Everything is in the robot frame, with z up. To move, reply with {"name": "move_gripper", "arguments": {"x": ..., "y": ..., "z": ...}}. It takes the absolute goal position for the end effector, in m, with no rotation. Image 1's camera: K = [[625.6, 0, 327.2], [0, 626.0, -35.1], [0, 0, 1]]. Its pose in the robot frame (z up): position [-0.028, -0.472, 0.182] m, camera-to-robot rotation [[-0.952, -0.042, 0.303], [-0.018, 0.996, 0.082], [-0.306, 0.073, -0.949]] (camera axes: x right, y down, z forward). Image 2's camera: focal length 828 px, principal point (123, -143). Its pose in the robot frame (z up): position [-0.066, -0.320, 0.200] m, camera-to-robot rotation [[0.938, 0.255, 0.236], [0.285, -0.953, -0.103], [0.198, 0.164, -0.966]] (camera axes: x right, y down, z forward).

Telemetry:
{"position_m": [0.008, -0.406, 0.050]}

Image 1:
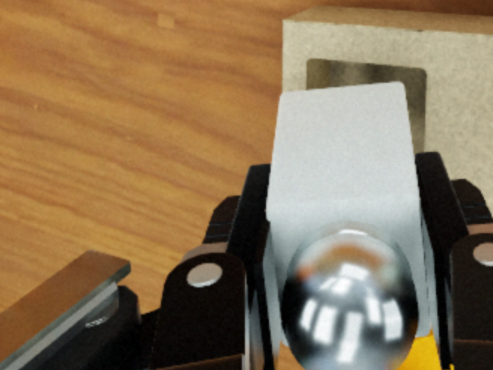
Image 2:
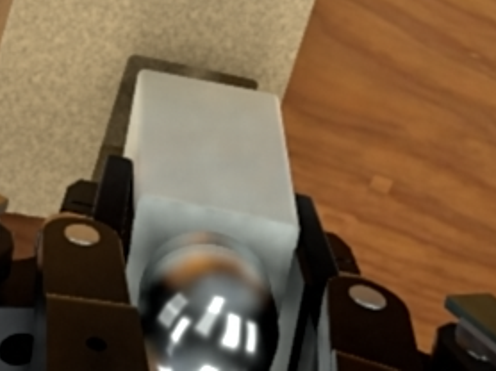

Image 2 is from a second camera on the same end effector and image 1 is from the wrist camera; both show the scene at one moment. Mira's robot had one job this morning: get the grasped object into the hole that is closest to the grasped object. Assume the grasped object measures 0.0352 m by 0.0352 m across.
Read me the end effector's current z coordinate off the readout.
0.050 m
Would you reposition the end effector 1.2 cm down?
{"name": "move_gripper", "arguments": {"x": 0.008, "y": -0.406, "z": 0.038}}
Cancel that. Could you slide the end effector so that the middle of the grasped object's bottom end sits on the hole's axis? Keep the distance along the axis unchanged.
{"name": "move_gripper", "arguments": {"x": 0.007, "y": -0.409, "z": 0.050}}
